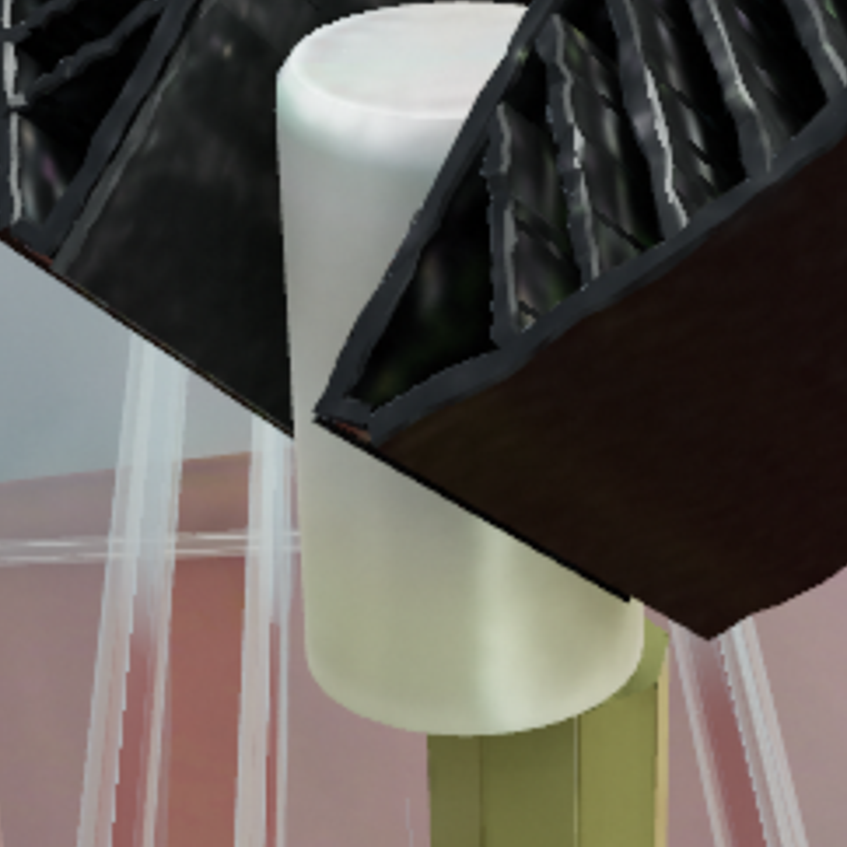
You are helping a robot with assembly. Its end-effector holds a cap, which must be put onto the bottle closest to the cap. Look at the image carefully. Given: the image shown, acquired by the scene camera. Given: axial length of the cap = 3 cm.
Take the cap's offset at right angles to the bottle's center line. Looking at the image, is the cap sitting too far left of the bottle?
Yes

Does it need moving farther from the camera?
Yes.
